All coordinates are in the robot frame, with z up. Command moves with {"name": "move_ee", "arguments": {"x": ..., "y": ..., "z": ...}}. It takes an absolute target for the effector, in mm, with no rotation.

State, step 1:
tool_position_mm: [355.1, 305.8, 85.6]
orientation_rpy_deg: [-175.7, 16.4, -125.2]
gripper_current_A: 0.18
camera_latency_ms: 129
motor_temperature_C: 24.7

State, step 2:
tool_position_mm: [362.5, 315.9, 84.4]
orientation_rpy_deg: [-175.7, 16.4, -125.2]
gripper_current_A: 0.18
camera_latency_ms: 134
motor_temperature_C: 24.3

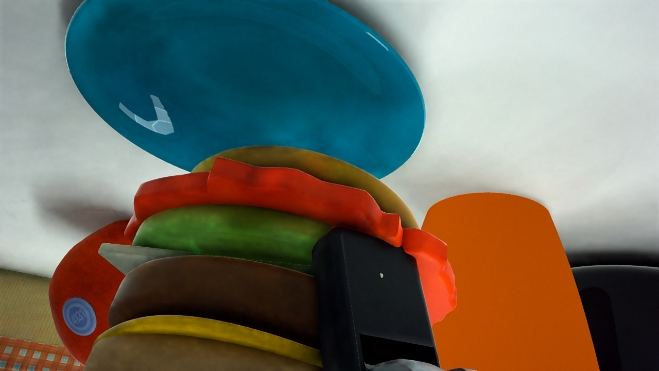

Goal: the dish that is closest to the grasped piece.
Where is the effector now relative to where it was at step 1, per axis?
[7.4, 10.1, -1.2]
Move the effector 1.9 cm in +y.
{"name": "move_ee", "arguments": {"x": 362.5, "y": 334.9, "z": 84.4}}
